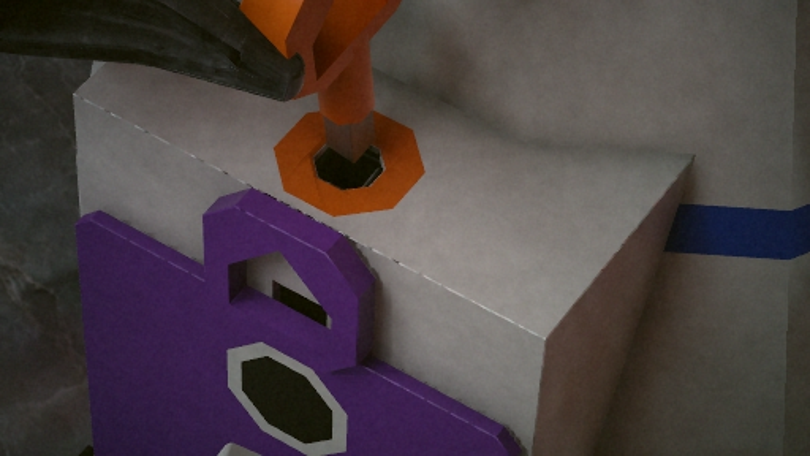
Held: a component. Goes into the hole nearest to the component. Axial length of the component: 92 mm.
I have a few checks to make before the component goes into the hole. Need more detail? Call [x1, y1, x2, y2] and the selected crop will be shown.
[230, 40, 470, 280]
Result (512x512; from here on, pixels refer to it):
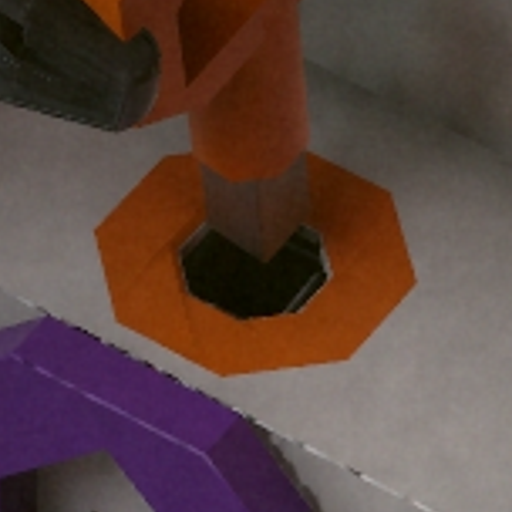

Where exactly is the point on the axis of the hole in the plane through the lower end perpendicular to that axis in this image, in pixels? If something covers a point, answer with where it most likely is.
(255, 240)

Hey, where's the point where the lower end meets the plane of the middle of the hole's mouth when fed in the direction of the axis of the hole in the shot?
(260, 246)

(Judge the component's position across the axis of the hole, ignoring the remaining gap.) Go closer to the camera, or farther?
Closer.

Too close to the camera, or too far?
Too far.

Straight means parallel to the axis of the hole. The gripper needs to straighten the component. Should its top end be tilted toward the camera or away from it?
away

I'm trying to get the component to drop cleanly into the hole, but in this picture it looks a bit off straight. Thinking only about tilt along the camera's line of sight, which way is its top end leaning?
Toward the camera

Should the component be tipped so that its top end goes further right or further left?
right

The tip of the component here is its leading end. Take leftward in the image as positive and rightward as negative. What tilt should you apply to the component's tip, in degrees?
4°
